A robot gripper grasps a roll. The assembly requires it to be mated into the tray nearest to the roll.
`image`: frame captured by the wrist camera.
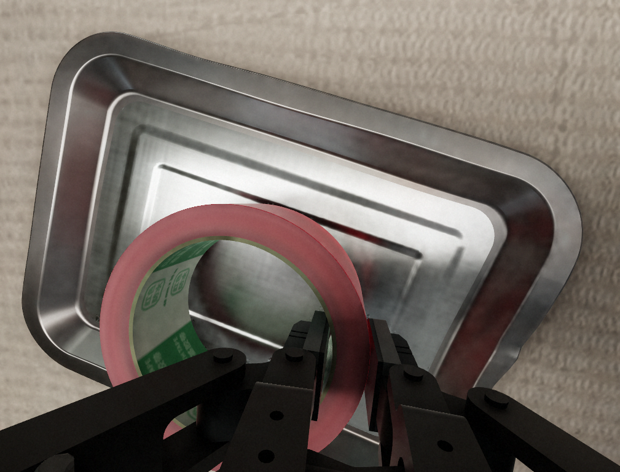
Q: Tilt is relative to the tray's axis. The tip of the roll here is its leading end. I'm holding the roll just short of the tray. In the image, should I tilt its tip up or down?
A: Up
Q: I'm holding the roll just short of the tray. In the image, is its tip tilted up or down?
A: Down
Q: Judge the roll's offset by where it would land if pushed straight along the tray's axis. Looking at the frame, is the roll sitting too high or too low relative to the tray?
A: Too low
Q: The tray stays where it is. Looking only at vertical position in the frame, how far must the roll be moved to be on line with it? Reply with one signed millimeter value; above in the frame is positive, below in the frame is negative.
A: +11.4 mm
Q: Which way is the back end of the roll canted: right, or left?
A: It's canted right.
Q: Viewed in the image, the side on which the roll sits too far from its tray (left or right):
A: Right
